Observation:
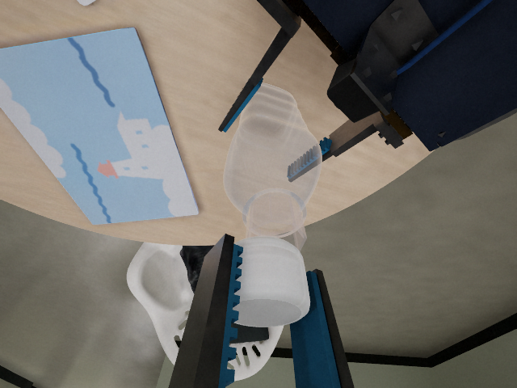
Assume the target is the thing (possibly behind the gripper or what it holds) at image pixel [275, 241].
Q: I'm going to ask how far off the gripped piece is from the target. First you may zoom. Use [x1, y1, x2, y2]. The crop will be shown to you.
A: [200, 200, 340, 340]
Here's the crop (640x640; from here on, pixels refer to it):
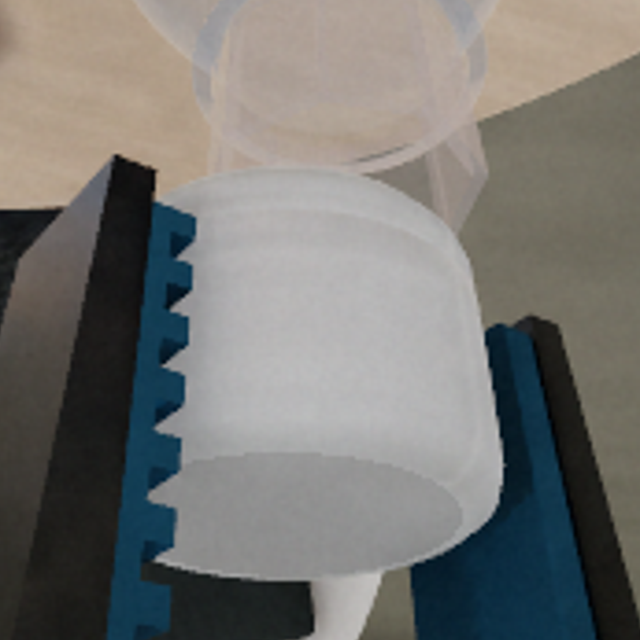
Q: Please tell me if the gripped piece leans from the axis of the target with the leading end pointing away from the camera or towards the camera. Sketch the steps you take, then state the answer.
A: Leading end at (284, 260)
20 mm back along its center line: (285, 496)
If it were straight, that would be at (286, 485)
The difference has a component of 12.6 px away from the camera
At about 6.36 px/mm, that's 12.6 / 6.36 = 2.0 mm
Its tail end leans asin(2.0 / 20) = 6° that way, so its leading end points towards the camera
Answer: Towards
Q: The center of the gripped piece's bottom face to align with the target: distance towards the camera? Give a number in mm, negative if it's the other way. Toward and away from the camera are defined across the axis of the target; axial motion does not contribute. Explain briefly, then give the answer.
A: Leading end at (284, 260), target at (344, 192)
Gap along the axis ≈ 7.4 mm
Pushed straight on, it lands at (284, 197)
Its miss has a component of 3.6 px away from the camera
Scale that way ≈ 6.8 px/mm
Offset = 3.6 / 6.8 = 0.5 mm
Answer: 0.5
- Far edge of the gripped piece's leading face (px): (291, 343)
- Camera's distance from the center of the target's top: 9.5 cm
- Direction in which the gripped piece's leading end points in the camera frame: [0.01, -0.67, 0.74]
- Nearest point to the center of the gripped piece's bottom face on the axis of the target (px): (349, 255)
